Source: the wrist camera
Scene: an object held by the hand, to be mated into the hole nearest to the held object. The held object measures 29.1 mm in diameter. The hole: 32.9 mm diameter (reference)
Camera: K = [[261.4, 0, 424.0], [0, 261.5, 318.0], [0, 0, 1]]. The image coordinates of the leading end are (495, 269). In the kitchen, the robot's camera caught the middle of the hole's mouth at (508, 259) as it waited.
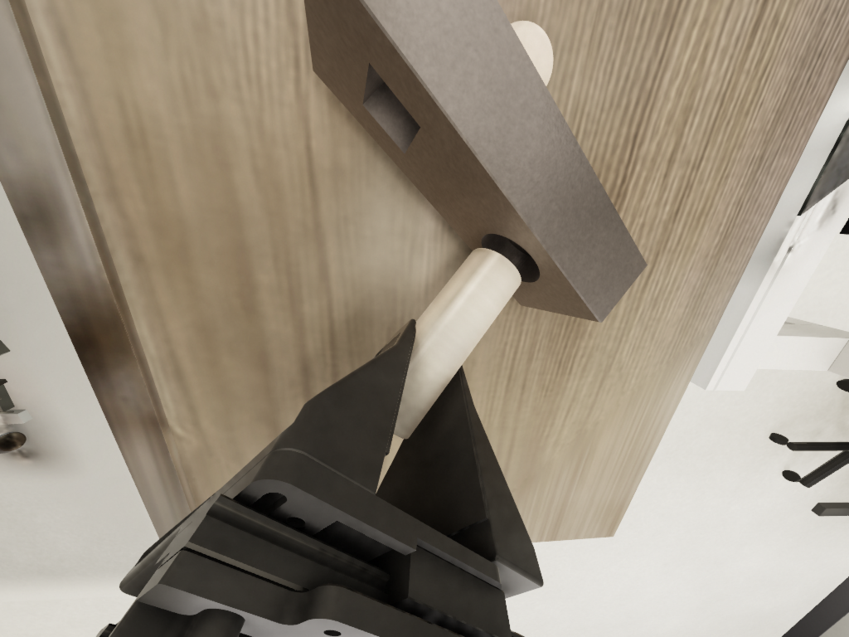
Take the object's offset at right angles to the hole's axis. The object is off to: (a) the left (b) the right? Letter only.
a
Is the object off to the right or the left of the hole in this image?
The left
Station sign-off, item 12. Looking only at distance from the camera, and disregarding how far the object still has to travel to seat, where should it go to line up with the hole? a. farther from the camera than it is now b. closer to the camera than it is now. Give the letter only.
b
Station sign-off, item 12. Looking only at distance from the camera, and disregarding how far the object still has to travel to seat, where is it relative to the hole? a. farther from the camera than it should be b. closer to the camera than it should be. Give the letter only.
a
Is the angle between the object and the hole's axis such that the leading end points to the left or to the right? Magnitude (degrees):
Left, 3°
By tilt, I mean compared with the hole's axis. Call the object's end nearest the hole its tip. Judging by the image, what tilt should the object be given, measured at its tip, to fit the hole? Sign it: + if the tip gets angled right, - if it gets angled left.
3°
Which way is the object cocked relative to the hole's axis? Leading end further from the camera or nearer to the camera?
Further
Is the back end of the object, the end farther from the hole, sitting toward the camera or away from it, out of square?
Toward the camera
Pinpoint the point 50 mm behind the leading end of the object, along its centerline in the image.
(435, 347)
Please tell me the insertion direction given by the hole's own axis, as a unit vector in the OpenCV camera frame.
[0.65, -0.76, 0.06]
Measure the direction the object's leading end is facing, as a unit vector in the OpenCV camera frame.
[0.61, -0.77, 0.19]
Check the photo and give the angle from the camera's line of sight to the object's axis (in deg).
62°
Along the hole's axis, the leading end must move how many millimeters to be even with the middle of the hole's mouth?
5.2 mm
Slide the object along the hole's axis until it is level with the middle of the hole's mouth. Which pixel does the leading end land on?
(501, 261)
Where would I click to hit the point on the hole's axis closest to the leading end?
(502, 267)
